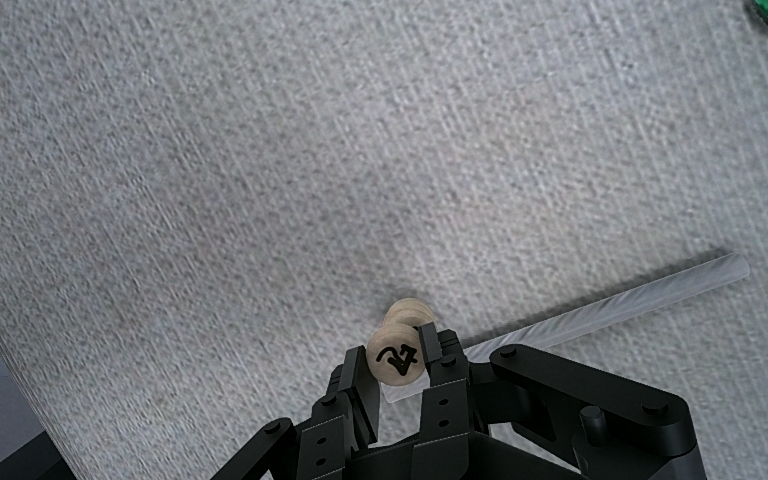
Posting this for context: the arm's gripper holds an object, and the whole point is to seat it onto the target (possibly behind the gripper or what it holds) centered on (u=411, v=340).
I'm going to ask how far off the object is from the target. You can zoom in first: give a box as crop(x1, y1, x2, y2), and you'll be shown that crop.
crop(300, 300, 460, 460)
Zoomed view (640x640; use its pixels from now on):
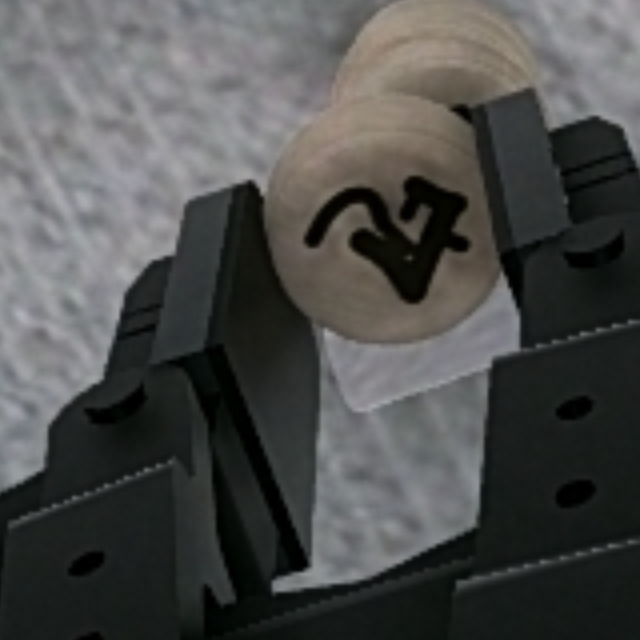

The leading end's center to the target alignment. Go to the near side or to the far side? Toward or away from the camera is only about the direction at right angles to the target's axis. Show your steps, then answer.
Leading end at (386, 192), target at (445, 163)
Gap along the axis ≈ 16.3 mm
Pushed straight on, it lands at (388, 140)
Its miss has a component of 23.2 px to the near side
Scale that way ≈ 8.55 px/mm
Offset = 23.2 / 8.55 = 2.7 mm
Final answer: Far side

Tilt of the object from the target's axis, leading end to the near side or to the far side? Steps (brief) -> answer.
If it were straight, the object would be seen about 21° from end-on
It's seen about 28° from end-on
Its rear end leans 28 - 21 = 7° to the far side, so its leading end points to the near side
Final answer: Near side
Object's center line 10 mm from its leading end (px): (389, 240)
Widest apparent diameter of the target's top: 207 px
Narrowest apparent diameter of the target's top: 197 px
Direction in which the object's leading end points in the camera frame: [-0.01, -0.26, 0.97]
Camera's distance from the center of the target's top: 22.3 cm
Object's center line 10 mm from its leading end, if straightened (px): (384, 228)
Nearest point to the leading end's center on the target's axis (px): (447, 217)
